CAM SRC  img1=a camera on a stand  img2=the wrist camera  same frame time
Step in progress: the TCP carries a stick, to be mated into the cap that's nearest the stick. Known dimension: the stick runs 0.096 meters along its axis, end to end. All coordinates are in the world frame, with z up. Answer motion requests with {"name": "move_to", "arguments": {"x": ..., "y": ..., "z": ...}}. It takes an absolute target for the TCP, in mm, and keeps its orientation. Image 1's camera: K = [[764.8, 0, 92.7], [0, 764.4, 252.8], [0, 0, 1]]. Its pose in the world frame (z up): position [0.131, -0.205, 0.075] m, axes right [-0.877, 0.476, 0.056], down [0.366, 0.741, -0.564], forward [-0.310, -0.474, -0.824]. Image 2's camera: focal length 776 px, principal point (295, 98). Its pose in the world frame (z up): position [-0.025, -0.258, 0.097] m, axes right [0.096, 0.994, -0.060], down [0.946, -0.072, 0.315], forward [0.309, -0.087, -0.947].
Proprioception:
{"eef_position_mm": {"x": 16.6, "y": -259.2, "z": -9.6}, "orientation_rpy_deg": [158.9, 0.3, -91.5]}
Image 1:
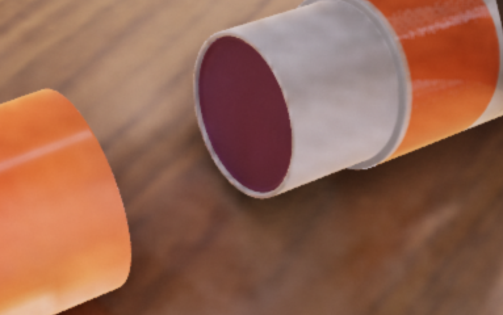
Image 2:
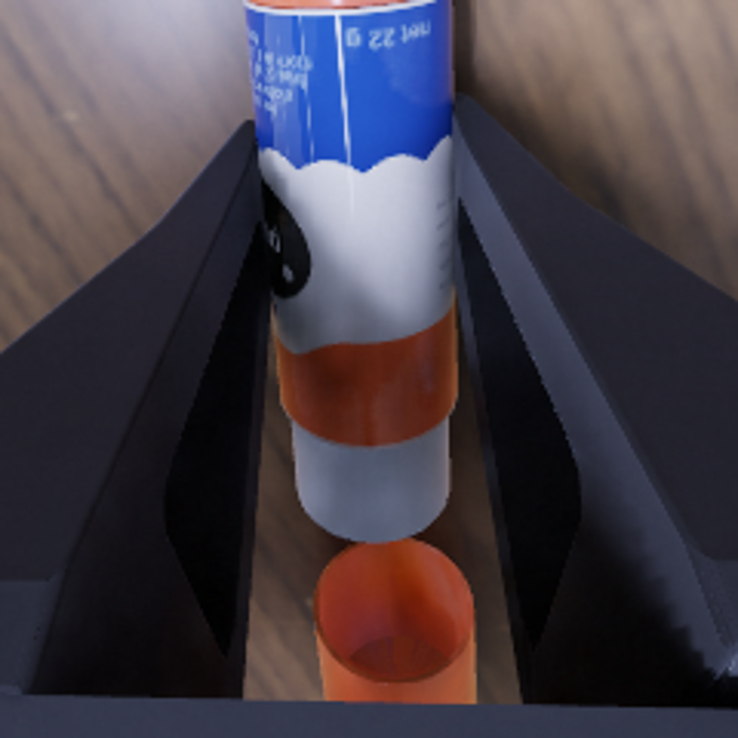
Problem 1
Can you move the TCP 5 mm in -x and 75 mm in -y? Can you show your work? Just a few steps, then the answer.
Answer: Now at {"x": 16.6, "y": -259.2, "z": -9.6}
Move by {"x": -5.0, "y": -75.0, "z": 0.0}
x: 16.6 - 5.0 = 11.6
y: -259.2 - 75.0 = -334.2
z: -9.6 + 0.0 = -9.6
So: {"name": "move_to", "arguments": {"x": 11.6, "y": -334.2, "z": -9.6}}
